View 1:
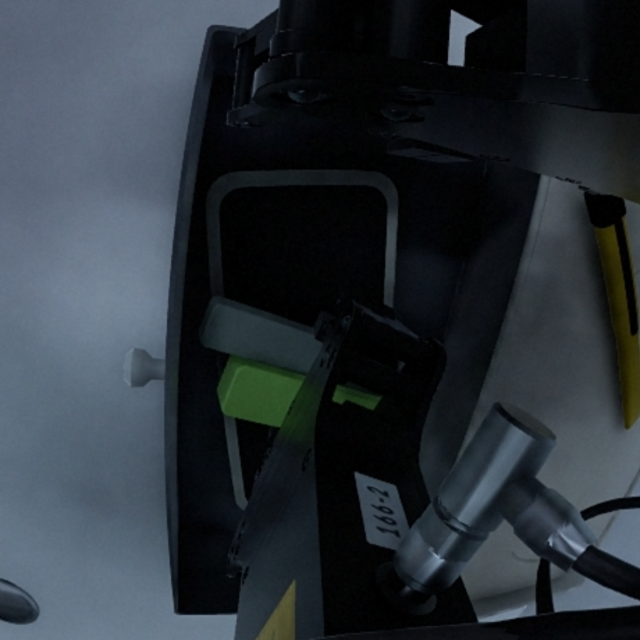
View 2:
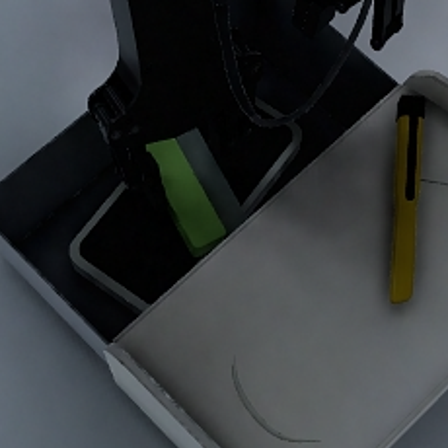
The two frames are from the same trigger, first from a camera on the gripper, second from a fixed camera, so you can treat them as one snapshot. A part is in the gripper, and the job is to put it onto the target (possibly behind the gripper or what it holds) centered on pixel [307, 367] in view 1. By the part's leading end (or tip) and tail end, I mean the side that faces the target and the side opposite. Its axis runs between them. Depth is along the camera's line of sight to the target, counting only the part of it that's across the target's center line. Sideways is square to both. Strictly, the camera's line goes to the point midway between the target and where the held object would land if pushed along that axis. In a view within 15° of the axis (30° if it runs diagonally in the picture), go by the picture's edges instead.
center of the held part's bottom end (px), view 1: [313, 375]
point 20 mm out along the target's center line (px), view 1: [318, 388]
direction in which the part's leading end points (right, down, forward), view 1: [-0.32, -0.46, 0.83]
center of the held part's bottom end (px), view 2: [188, 185]
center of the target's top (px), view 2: [188, 190]
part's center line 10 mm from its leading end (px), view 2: [189, 177]
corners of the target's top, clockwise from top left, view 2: [214, 68], [310, 130], [159, 324], [60, 254]
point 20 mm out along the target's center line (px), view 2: [188, 172]
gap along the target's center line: 7 mm
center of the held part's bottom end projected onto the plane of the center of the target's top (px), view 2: [188, 192]
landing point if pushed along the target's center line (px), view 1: [309, 368]
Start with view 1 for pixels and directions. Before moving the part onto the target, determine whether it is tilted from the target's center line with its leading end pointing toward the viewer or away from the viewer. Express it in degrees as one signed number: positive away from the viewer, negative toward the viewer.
-5
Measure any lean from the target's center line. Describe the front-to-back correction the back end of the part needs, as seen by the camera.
Leaning toward the camera
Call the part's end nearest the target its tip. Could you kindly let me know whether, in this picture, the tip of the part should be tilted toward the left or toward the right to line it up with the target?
The tip should be tilted toward the right.
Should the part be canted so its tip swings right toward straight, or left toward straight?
Right
